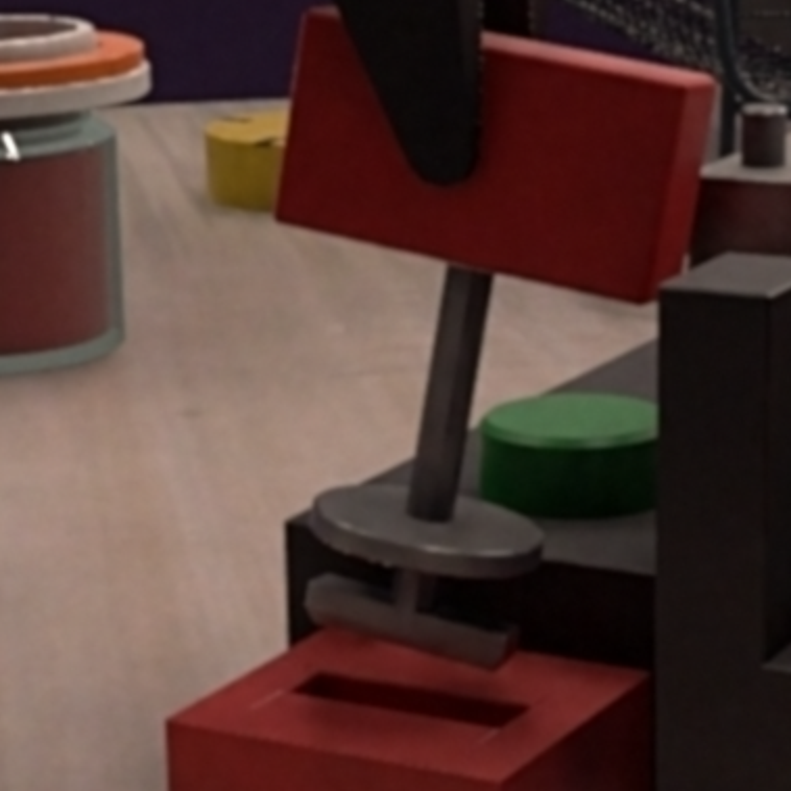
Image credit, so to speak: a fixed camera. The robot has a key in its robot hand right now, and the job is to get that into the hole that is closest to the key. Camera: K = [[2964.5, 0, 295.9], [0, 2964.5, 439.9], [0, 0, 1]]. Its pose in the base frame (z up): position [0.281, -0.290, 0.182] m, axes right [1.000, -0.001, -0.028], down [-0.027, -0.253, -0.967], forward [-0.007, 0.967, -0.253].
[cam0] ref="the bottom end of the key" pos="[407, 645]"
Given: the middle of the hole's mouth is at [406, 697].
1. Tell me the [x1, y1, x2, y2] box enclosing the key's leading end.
[304, 614, 511, 676]
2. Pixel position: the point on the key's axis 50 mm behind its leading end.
[481, 206]
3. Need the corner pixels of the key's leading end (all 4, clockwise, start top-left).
[304, 622], [320, 614], [511, 668], [497, 676]
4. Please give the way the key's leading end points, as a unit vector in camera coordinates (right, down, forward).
[-0.15, 0.96, 0.23]
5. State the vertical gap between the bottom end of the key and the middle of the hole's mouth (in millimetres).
6 mm
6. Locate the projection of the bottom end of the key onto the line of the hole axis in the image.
[405, 645]
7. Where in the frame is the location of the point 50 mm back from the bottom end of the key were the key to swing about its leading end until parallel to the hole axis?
[398, 203]
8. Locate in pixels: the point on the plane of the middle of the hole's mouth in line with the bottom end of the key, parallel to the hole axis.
[408, 698]
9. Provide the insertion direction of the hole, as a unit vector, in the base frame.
[0.00, 0.00, -1.00]
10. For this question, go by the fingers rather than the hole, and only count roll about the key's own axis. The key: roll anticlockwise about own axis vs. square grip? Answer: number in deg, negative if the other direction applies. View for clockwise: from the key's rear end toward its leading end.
7
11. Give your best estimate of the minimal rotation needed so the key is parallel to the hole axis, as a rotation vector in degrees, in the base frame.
[1, -10, 0]
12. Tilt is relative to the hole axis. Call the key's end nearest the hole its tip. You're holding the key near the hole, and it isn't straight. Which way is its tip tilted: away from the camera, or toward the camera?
toward
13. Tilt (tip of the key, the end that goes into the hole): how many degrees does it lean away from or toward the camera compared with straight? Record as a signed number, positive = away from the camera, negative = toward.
-2°
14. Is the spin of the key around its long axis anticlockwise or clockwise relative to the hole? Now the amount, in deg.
Anticlockwise, 6 degrees
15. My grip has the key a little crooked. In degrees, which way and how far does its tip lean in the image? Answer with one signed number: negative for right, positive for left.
10°
